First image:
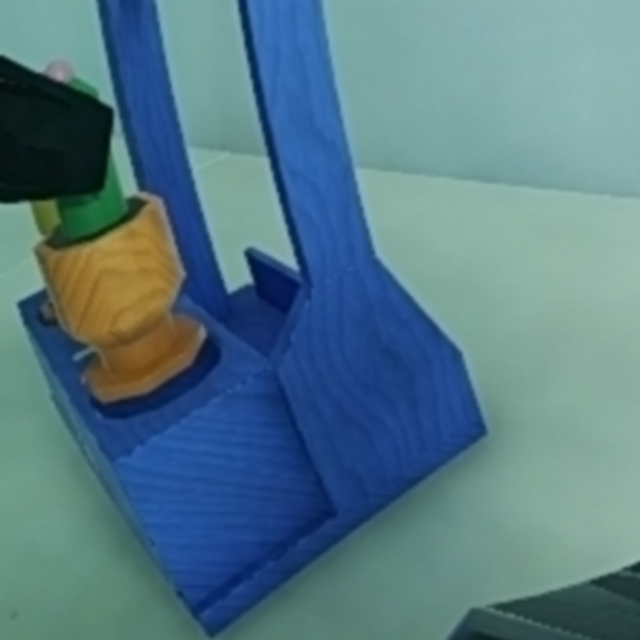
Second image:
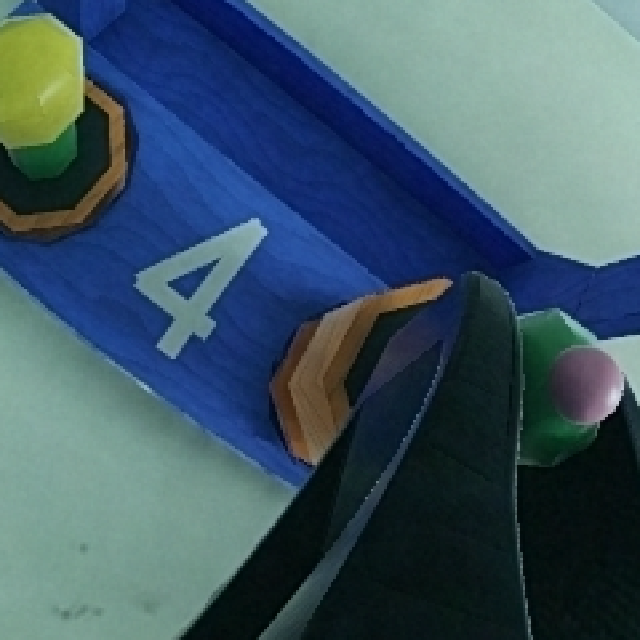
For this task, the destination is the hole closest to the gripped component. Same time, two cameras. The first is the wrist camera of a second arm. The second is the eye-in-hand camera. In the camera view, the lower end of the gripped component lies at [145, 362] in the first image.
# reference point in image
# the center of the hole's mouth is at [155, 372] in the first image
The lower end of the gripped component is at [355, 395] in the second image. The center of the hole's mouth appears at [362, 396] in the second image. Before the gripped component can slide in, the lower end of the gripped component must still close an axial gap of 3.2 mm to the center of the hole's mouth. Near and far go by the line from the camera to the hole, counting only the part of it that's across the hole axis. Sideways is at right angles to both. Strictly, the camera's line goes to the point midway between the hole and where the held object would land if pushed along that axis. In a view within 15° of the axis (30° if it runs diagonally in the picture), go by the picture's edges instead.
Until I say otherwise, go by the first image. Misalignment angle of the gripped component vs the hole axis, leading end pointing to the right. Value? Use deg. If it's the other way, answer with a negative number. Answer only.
0
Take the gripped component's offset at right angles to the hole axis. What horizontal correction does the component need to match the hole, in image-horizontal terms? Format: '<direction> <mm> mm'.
right 1.8 mm
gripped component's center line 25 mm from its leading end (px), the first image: [115, 280]
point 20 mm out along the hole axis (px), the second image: [395, 395]
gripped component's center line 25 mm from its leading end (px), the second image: [398, 394]
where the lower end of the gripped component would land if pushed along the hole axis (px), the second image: [351, 395]
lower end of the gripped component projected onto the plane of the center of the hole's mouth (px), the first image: [149, 372]
